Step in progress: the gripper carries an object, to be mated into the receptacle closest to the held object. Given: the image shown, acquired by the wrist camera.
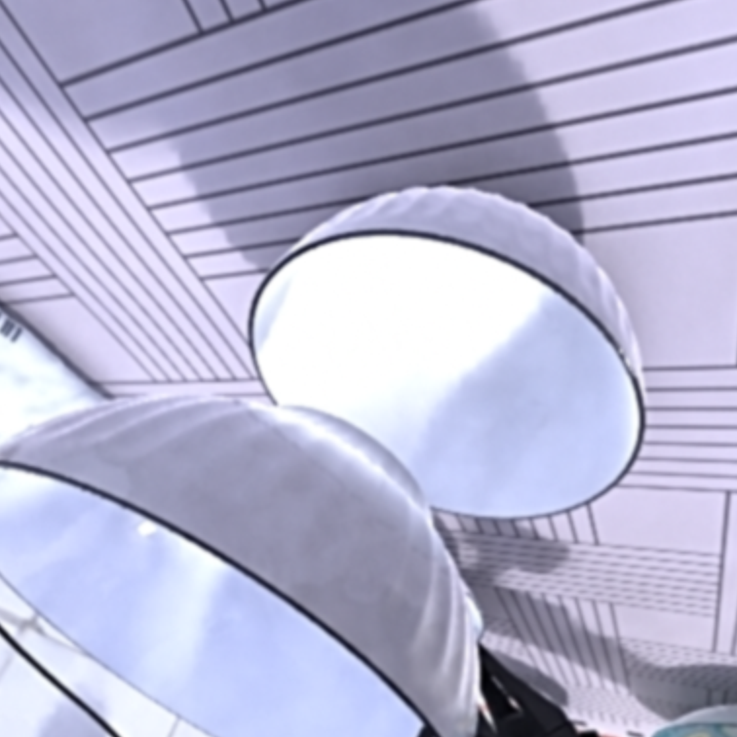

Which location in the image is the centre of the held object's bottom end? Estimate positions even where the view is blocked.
[335, 493]
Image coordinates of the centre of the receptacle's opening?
[436, 411]
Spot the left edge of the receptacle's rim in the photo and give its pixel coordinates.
[252, 332]
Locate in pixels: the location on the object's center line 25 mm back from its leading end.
[283, 566]
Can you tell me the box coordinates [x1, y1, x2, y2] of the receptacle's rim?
[253, 238, 637, 517]
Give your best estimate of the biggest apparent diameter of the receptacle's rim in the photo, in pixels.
402
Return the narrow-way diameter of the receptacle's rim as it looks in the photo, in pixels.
254
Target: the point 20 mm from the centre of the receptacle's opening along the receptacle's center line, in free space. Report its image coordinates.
[415, 466]
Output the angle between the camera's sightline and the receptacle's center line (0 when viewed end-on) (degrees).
53.5
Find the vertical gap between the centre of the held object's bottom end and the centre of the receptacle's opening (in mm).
40.8
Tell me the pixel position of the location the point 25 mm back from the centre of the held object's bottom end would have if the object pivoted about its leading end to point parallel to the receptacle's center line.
[298, 579]
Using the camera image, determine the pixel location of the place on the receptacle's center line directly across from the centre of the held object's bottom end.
[391, 529]
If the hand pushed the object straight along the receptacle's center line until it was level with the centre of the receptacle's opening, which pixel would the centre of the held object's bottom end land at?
[387, 372]
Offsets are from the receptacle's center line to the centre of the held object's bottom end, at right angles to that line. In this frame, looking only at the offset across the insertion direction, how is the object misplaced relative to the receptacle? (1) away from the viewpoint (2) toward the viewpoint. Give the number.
2
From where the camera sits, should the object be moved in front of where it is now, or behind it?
behind
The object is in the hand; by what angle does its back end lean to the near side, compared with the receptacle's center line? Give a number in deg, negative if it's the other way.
7.4
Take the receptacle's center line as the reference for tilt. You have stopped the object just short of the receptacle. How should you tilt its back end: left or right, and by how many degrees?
Right, 9.8°
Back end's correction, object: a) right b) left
a
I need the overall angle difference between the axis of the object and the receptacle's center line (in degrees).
12.3
